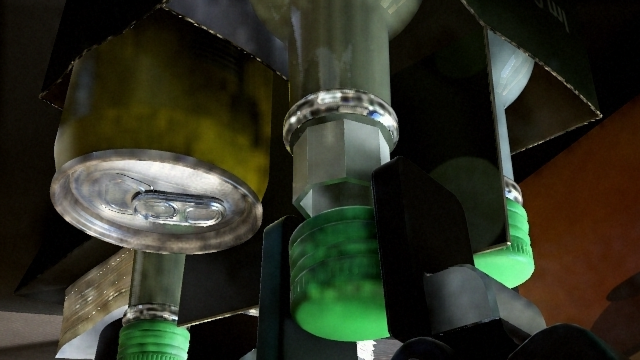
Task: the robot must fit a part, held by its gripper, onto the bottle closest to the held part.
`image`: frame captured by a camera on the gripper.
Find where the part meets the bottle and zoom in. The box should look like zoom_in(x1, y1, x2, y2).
zoom_in(250, 130, 460, 340)
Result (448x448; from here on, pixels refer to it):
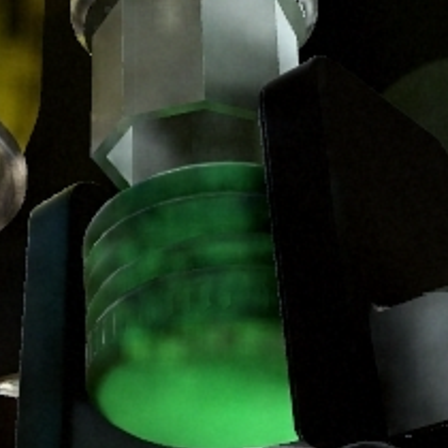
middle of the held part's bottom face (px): (219, 230)
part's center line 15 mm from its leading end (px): (228, 374)
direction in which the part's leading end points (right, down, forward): [-0.02, -0.79, 0.61]
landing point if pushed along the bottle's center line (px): (216, 164)
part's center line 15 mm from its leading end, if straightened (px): (225, 381)

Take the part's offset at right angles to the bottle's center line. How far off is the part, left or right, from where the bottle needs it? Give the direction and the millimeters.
1.7 mm right

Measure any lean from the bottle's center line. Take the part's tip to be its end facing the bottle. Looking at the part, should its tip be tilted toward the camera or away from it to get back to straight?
toward

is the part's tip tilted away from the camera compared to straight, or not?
yes
